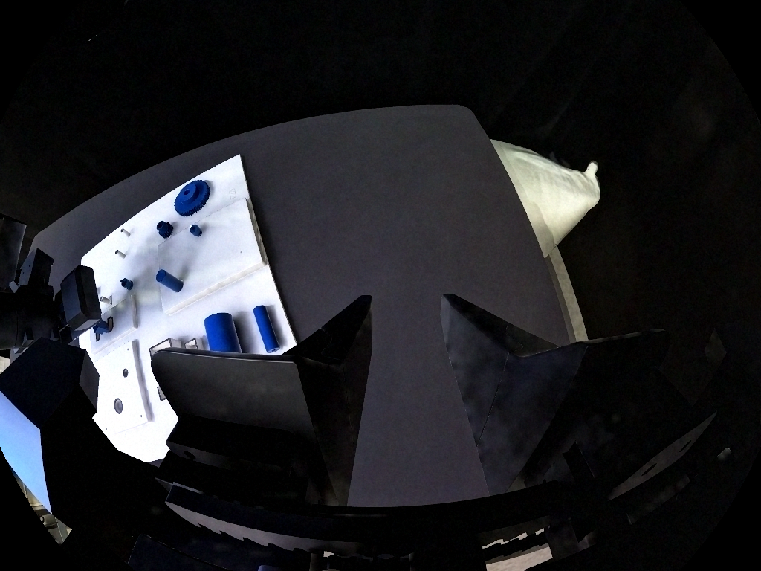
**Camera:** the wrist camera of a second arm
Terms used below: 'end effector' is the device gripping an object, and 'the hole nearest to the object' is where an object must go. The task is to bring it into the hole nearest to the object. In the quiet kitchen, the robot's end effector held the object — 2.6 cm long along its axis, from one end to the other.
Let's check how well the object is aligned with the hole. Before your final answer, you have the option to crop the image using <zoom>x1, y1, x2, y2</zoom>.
<zoom>50, 280, 150, 380</zoom>
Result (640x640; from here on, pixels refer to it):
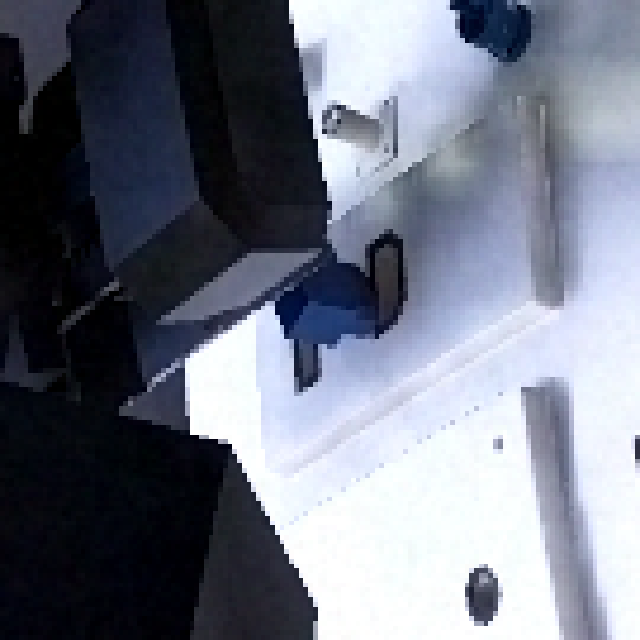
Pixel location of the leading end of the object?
(361, 298)
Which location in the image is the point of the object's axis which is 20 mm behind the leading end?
(301, 286)
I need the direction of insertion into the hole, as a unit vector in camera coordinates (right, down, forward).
[0.01, 0.34, 0.94]
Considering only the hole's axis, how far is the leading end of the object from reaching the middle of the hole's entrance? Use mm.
4.6 mm
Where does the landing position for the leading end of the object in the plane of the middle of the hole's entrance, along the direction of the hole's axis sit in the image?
(375, 303)
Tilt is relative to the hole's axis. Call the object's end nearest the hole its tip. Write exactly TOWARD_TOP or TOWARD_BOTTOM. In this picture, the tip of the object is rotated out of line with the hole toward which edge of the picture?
TOWARD_TOP
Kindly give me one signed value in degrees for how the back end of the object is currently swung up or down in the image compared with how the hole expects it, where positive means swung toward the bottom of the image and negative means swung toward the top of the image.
+5.8°
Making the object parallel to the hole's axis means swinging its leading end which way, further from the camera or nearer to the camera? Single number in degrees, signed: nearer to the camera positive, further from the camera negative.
4.5
